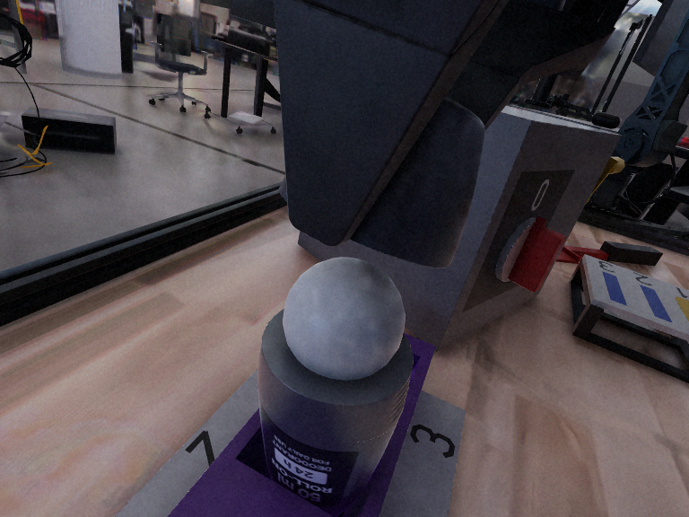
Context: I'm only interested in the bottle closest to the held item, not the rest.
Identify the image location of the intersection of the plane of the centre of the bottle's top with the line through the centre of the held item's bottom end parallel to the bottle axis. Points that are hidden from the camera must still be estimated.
[355, 265]
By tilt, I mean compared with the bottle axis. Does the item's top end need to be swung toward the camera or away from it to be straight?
The top end needs to be swung toward the camera.
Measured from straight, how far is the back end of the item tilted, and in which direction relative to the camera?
11°, away from the camera
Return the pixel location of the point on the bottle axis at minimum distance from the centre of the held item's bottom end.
[367, 225]
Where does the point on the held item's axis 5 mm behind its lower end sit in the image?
[373, 205]
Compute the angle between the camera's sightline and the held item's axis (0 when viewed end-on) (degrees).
80°
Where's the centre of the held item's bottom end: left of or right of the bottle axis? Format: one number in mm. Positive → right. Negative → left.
-1
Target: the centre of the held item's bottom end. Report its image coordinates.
[365, 224]
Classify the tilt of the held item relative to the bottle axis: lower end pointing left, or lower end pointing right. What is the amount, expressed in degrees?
left, 10°
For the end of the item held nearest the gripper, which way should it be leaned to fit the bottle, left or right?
left
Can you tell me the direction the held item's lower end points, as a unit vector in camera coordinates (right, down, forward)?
[-0.39, 0.88, 0.27]
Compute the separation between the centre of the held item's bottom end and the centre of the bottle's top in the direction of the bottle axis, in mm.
12 mm
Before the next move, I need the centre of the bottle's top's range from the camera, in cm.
10.0 cm
